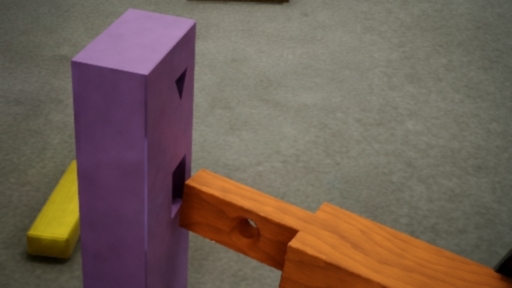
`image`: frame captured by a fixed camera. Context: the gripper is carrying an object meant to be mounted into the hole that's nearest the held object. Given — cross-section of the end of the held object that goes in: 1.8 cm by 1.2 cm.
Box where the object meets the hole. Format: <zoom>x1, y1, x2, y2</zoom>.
<zoom>120, 8, 400, 288</zoom>
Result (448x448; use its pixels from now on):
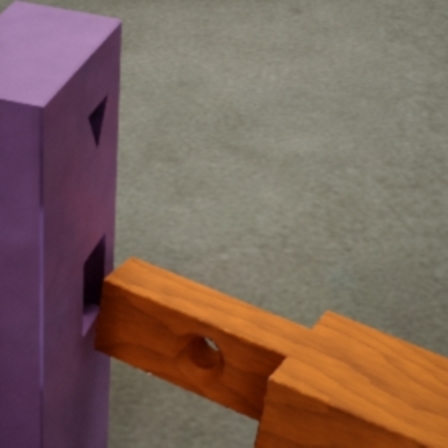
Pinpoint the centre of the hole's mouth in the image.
[94, 285]
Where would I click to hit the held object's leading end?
[112, 302]
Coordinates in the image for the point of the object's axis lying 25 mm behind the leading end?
[216, 346]
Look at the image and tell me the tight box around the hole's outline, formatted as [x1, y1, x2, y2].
[82, 231, 105, 338]
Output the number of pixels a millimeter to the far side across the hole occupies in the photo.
1.3
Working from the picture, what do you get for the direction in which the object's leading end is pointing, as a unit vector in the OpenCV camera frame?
[-0.88, -0.34, 0.32]
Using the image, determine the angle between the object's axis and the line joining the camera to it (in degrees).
68
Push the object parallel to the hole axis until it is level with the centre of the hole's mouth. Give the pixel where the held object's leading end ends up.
[97, 299]
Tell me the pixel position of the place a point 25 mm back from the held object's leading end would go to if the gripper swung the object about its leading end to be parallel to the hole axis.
[225, 327]
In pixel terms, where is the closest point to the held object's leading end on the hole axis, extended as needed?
[108, 288]
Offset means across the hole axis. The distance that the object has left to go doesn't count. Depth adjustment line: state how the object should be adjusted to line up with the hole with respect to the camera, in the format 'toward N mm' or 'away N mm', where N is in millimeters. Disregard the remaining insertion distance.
toward 5 mm
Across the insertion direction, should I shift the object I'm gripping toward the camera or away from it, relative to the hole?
I should shift it toward the camera.
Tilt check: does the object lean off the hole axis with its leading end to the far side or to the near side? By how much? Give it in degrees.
7° to the far side
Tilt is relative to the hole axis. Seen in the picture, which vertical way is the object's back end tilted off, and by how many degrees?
Down, 10°
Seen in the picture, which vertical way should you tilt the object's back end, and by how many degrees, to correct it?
Up, 10°
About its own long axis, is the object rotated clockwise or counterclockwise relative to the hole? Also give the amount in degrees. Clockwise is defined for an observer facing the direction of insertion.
4° clockwise
